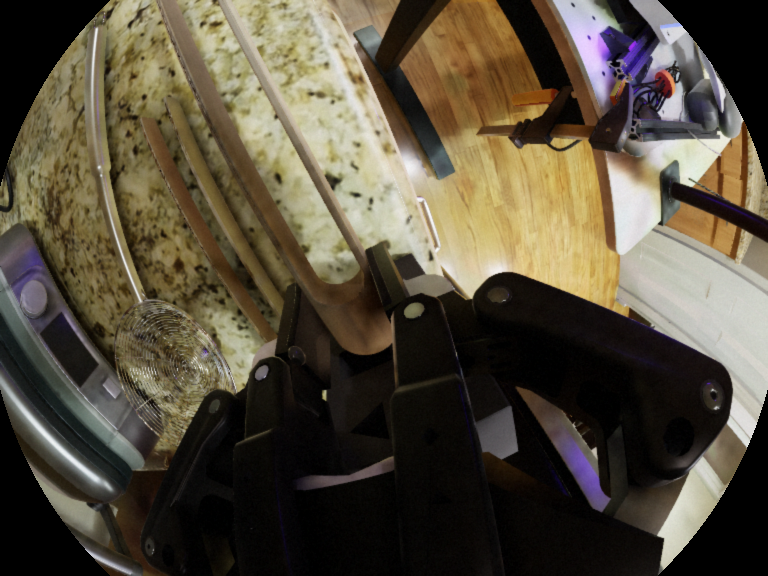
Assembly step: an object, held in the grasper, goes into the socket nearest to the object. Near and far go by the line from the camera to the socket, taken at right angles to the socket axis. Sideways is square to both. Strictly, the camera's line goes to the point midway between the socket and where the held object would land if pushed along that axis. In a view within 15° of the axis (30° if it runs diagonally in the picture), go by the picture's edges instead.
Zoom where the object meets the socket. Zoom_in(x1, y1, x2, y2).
zoom_in(250, 140, 540, 430)
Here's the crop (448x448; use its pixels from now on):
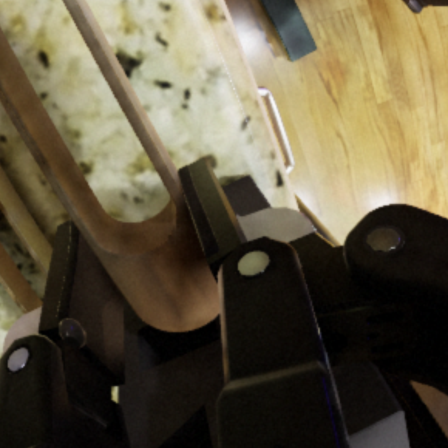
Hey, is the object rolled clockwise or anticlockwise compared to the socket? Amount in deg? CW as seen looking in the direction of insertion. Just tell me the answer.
Clockwise, 1°
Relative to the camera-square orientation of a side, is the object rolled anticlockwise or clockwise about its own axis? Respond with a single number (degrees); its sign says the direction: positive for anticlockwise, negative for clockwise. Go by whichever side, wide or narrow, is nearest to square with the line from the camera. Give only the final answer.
-13
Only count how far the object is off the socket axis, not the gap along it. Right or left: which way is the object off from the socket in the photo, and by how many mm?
Right, 9.5 mm
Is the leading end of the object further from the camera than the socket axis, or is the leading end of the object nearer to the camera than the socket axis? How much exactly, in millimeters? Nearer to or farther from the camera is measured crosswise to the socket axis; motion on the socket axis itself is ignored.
Nearer, 5.3 mm
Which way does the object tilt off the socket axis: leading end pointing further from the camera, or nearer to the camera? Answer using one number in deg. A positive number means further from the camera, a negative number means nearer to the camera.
-1
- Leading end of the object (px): [196, 307]
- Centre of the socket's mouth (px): [175, 334]
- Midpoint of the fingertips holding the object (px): [146, 220]
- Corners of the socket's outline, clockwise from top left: [137, 329], [208, 296], [219, 338], [139, 373]
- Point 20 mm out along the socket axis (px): [141, 286]
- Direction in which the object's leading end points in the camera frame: [0.42, 0.79, 0.45]
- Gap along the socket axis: 7.7 mm
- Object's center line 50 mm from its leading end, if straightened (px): [101, 154]
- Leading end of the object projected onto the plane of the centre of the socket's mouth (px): [208, 325]
